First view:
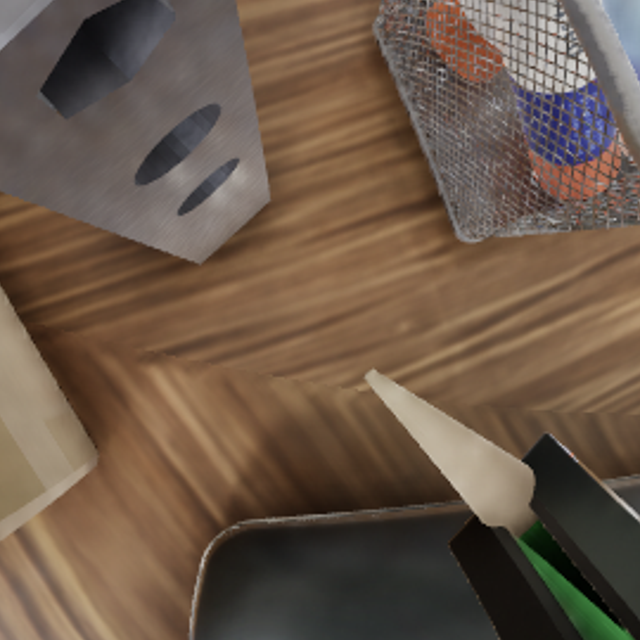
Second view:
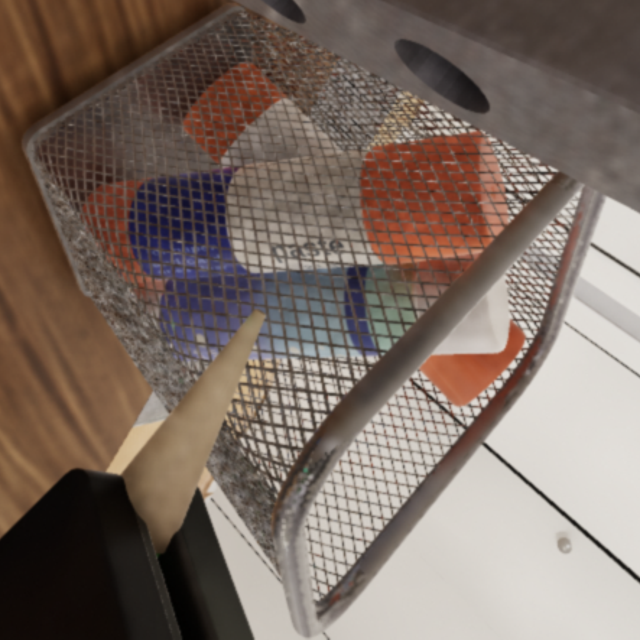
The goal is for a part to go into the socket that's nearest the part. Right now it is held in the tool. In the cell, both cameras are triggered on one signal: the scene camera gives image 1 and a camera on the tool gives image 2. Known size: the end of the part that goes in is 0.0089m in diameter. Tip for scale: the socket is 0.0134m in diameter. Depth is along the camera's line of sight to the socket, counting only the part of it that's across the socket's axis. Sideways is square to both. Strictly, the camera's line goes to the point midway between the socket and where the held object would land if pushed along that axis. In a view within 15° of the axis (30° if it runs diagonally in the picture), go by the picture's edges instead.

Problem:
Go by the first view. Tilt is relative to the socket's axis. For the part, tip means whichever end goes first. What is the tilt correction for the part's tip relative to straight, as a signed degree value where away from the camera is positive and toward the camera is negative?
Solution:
-3°

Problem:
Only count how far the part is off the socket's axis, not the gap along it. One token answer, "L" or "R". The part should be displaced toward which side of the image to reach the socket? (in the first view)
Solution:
R

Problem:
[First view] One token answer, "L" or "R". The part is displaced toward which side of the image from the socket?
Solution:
L

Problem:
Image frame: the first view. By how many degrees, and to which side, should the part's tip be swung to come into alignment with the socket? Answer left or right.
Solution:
8 degrees, right

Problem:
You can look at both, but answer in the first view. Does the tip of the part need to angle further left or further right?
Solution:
Further right

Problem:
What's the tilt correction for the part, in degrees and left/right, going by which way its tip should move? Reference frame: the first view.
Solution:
8° right

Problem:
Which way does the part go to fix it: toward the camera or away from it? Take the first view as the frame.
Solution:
Away from the camera, 0.9 mm.

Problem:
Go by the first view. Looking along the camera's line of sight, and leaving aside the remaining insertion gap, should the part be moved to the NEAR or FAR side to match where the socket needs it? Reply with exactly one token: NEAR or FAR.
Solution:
FAR
